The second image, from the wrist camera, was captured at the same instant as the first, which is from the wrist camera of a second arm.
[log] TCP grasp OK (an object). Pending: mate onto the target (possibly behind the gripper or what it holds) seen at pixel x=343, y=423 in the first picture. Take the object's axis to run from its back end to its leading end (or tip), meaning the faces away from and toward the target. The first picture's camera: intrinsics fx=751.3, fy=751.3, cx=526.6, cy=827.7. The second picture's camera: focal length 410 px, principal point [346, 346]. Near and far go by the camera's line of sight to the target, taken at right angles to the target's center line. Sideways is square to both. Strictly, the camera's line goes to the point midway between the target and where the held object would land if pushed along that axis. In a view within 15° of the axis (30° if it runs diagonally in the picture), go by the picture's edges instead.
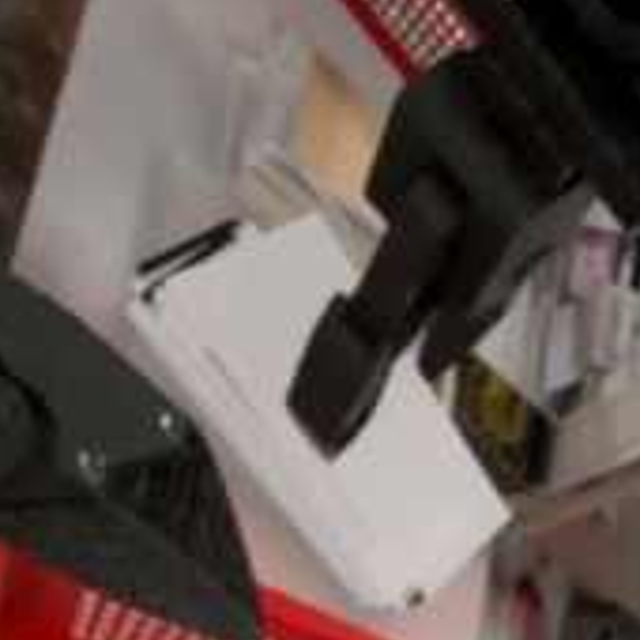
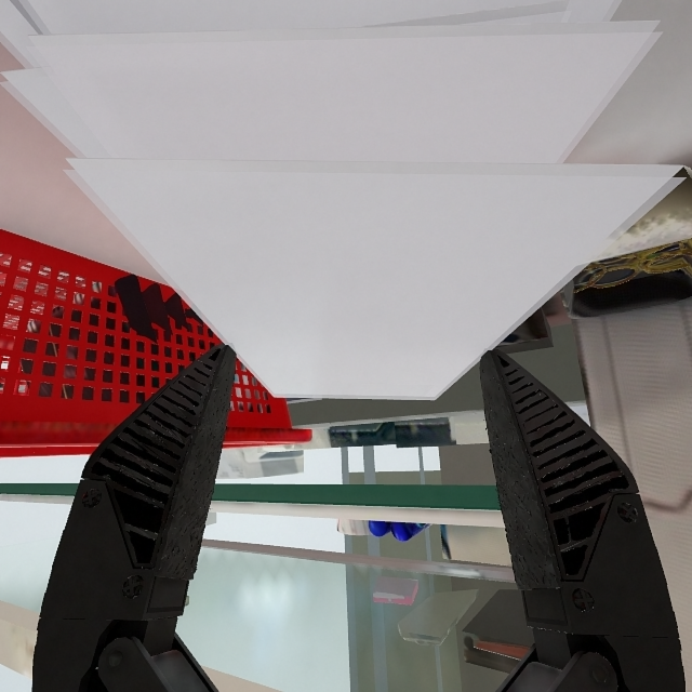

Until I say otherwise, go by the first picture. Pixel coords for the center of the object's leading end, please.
[374, 415]
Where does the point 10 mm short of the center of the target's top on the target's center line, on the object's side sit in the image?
[353, 415]
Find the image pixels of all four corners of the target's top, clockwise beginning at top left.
[163, 277], [288, 221], [472, 527], [392, 605]
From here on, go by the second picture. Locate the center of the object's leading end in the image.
[358, 346]
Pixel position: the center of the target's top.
[344, 286]
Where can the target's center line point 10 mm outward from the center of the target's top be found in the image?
[346, 314]
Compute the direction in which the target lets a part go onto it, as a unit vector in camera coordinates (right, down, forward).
[-0.04, -0.97, 0.25]
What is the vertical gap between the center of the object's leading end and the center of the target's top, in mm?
20.1 mm
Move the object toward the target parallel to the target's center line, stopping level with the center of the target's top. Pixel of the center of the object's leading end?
[355, 292]
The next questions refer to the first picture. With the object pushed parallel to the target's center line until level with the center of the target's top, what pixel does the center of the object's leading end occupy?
[353, 430]
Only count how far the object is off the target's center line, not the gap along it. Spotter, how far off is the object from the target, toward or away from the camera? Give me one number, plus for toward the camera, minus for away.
-3.8 mm
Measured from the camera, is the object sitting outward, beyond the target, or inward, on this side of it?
Outward
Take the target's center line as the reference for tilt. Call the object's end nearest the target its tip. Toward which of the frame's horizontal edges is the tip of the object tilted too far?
Toward the bottom edge
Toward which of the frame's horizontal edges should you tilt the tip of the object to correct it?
Toward the top edge
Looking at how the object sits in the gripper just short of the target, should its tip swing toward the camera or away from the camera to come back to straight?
Its tip should swing 4° toward the camera.
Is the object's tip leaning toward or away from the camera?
It's leaning away from the camera.
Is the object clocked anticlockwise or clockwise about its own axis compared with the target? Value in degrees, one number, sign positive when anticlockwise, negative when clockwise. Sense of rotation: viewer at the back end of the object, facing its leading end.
+1
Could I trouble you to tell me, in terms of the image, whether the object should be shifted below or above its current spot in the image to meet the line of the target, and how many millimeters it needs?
Above, 5.7 mm
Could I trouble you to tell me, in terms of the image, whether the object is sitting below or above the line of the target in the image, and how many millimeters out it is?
Below, 5.7 mm
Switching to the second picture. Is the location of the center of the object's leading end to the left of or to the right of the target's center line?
right
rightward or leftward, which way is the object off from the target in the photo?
rightward
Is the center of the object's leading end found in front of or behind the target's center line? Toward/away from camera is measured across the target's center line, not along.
behind
